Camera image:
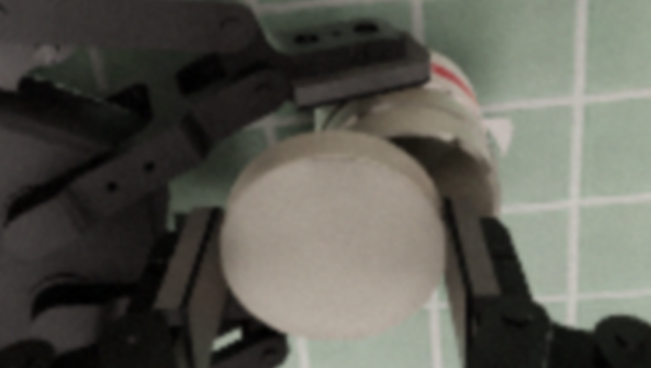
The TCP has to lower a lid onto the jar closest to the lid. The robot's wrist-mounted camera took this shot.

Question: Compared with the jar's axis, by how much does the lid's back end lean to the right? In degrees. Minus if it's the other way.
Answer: -1
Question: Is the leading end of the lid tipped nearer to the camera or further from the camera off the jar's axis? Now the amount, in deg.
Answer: further, 1°
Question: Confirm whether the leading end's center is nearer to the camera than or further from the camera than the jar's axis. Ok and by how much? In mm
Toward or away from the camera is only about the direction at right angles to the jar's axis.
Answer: further, 1.7 mm
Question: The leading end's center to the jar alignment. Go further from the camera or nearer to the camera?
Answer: nearer
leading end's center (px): (334,223)
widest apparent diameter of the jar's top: 187 px
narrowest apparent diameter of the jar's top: 151 px
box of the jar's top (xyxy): [317, 129, 501, 279]
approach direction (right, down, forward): [-0.02, -0.38, 0.92]
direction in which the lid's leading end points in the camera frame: [-0.01, -0.36, 0.93]
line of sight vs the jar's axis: 39°
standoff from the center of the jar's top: 1.8 mm
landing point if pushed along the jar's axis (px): (334,218)
